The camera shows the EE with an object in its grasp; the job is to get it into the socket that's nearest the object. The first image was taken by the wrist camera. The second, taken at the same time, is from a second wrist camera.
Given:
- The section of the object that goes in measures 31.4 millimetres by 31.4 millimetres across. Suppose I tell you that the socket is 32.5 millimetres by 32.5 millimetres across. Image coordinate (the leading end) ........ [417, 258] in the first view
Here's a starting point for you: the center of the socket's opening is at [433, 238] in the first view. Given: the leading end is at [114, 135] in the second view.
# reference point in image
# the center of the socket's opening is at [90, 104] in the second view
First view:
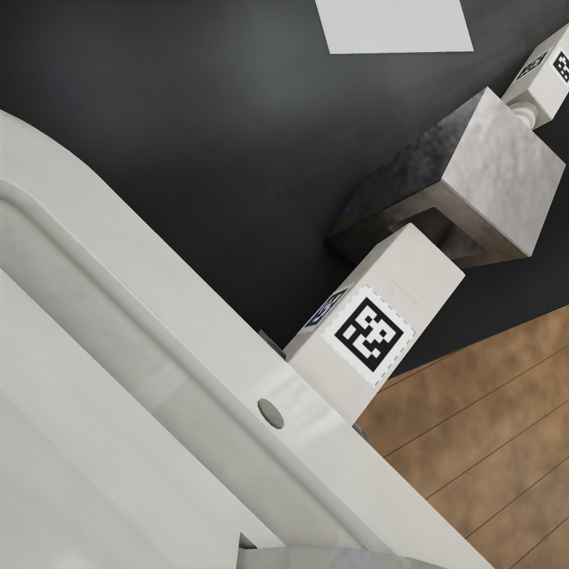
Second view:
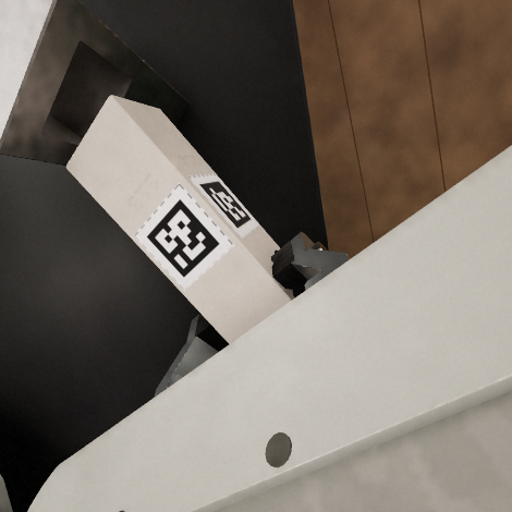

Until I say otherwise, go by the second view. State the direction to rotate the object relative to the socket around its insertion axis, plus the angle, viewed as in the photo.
clockwise, 9°
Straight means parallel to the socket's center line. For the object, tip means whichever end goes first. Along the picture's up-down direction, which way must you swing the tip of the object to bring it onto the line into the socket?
Downward
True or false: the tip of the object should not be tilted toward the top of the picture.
True
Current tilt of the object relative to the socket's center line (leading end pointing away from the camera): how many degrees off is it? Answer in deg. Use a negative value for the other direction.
-4
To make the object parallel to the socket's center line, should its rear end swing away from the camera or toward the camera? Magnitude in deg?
toward, 4°
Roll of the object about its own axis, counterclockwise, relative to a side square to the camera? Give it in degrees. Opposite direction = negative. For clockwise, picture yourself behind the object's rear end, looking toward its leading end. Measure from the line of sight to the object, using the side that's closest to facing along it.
25
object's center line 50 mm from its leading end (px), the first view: [348, 340]
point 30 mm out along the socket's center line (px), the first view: [407, 292]
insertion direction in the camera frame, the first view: [0.50, -0.83, 0.25]
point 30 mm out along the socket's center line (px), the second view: [154, 153]
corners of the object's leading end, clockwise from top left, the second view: [109, 92], [159, 107], [118, 165], [63, 167]
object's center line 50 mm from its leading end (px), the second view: [204, 236]
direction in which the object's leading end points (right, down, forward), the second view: [-0.66, -0.74, -0.11]
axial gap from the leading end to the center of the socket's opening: 14.0 mm
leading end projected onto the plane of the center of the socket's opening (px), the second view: [84, 112]
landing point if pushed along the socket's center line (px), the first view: [429, 233]
